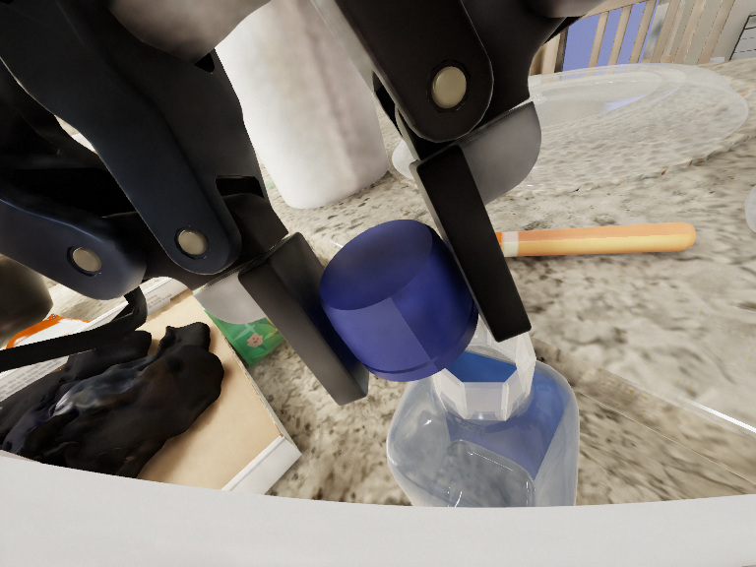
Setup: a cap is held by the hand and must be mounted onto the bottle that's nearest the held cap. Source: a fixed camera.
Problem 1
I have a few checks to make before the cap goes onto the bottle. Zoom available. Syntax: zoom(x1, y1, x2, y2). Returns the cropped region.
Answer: zoom(230, 90, 600, 460)
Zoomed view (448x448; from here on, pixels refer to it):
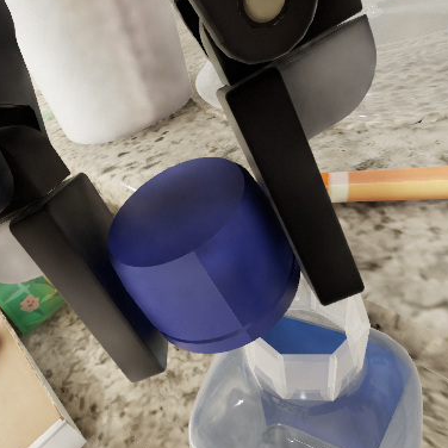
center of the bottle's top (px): (298, 305)
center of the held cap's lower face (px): (221, 281)
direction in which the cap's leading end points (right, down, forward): [0.46, 0.66, 0.60]
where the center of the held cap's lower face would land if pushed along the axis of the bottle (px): (228, 307)
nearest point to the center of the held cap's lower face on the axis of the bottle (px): (297, 277)

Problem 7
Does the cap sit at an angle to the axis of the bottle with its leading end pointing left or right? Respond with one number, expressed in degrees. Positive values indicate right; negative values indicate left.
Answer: 12

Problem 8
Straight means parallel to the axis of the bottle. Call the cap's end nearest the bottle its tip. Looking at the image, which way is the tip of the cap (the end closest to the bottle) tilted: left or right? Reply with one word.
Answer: right

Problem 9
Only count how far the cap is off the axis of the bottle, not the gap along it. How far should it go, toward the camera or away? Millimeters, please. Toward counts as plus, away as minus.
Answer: +2 mm

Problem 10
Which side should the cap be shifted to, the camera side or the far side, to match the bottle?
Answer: The camera side, 2 mm.

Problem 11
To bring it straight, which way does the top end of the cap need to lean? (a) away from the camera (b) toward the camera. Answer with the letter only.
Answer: a
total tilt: 12°
